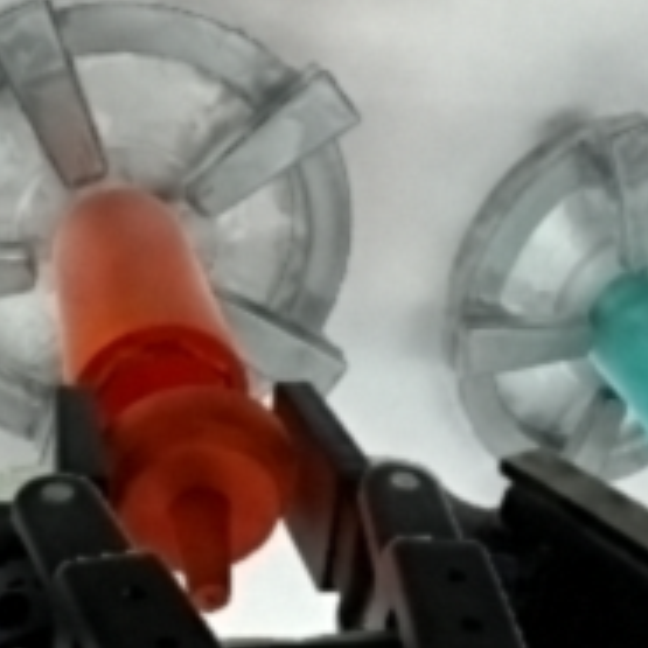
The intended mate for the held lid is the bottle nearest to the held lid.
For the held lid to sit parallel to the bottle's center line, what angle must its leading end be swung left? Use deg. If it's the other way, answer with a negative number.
+3
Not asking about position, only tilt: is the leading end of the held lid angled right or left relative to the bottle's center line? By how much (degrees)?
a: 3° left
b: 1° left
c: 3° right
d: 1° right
c
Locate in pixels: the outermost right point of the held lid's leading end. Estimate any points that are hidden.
x=290, y=442
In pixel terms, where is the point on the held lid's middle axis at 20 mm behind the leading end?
x=207, y=547
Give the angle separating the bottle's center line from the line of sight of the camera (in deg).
32
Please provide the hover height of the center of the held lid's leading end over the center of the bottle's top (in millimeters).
18.1
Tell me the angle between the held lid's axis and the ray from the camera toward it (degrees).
39
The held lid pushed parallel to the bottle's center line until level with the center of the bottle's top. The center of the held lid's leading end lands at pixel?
x=174, y=414
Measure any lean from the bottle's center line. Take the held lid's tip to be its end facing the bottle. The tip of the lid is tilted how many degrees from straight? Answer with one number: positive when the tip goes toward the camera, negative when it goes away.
+3°
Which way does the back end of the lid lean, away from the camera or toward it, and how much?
Away from the camera, 3 degrees.
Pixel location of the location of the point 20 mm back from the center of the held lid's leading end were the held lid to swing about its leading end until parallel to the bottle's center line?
x=212, y=541
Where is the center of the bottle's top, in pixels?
x=163, y=416
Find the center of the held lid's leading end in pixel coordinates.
x=191, y=468
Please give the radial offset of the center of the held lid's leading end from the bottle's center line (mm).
2.2
